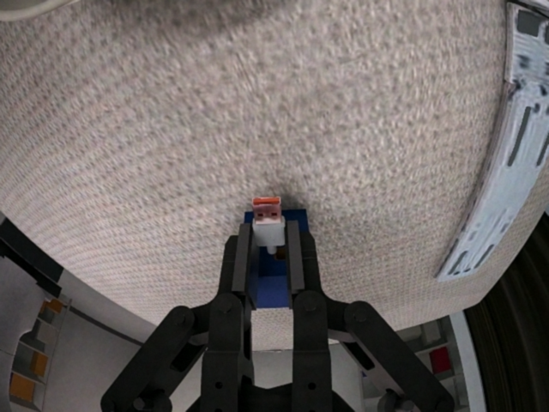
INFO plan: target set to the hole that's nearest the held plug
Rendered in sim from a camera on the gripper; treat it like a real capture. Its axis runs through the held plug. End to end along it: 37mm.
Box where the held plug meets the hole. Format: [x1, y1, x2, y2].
[240, 170, 360, 290]
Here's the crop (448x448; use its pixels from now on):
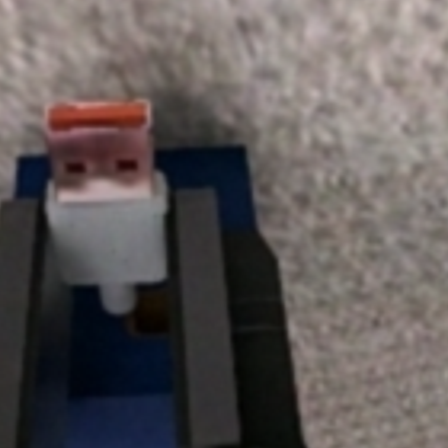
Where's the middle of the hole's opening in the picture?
(183, 311)
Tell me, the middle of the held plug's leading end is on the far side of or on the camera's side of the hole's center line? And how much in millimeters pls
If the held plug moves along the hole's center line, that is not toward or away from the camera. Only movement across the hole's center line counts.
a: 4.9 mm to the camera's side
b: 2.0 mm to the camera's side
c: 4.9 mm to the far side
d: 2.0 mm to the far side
b
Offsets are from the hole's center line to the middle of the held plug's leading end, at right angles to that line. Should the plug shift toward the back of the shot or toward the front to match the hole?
Toward the back
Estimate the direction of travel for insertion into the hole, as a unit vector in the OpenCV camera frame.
[0.05, 0.70, 0.71]
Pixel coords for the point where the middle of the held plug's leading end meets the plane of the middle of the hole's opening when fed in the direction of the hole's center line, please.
(121, 326)
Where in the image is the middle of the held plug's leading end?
(119, 301)
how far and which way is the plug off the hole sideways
9.3 mm left
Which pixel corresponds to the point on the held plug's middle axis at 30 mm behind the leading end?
(102, 157)
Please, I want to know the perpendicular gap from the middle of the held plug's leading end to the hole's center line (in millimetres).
9.5 mm
